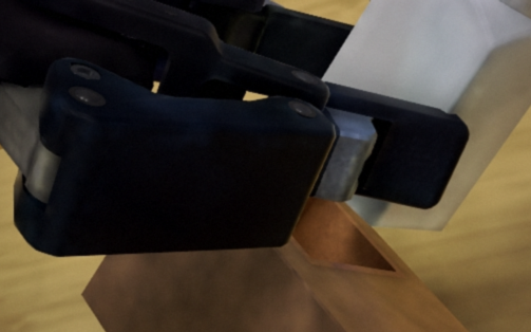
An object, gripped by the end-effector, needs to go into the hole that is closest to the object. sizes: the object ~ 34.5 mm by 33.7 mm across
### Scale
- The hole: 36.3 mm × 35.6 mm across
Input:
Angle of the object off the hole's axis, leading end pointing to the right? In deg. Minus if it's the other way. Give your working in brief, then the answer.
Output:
Leading end at [362, 188]
50 mm back along its center line: [474, 19]
If it were straight, that would be at [479, 23]
The difference has a component of 6.6 px to the left
At about 4.23 px/mm, that's 6.6 / 4.23 = 1.6 mm
Its tail end leans asin(1.6 / 50) = 2° that way, so its leading end points to the right
Final answer: +2

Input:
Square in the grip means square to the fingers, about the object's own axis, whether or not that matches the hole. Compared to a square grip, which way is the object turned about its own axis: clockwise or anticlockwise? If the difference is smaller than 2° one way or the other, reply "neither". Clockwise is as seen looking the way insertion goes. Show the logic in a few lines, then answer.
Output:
Across its leading end, its midline runs from [319, 149] to [408, 230]
Square in the fingers, that would run from [340, 156] to [385, 224]
So it's rolled about 27° anticlockwise
Final answer: anticlockwise

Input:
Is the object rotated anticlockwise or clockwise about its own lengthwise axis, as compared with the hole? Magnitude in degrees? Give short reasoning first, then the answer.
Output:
Across its leading end, its midline runs from [319, 149] to [408, 230]
Matched to the hole, that would run from [323, 150] to [403, 230]
So it's rolled about 6° anticlockwise
Final answer: anticlockwise, 6°

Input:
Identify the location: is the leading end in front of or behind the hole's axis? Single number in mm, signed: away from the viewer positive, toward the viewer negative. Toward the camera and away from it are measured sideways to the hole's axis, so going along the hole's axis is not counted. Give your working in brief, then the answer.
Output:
Leading end at [362, 188], hole at [316, 221]
Gap along the axis ≈ 16.4 mm
Pushed straight in, it lands at [326, 238]
Its miss has a component of 8.8 px toward the viewer
Scale that way ≈ 1.27 px/mm
Offset = 8.8 / 1.27 = 6.9 mm
Final answer: -6.9

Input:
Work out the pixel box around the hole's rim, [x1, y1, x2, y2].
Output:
[235, 169, 397, 272]

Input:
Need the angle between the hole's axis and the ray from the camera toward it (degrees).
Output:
71°

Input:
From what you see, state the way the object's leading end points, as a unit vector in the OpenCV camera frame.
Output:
[-0.50, 0.79, 0.35]

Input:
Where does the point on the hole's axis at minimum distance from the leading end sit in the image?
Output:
[351, 171]
